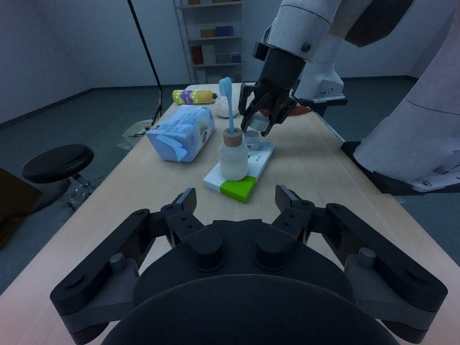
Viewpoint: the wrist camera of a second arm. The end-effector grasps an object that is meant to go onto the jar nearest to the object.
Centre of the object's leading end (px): (256, 125)
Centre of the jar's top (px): (251, 133)
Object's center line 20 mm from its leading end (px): (259, 118)
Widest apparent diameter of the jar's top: 16 px
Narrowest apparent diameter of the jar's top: 8 px
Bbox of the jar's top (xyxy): [243, 129, 259, 138]

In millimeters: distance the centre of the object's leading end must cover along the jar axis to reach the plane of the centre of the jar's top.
Can't tell exactly from this far: roughly 0 to 32 mm. A closer look would settle it.
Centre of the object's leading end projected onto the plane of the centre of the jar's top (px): (255, 133)

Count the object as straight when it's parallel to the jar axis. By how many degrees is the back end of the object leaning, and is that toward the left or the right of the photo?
18°, toward the right.

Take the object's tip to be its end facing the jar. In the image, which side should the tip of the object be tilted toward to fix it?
Right
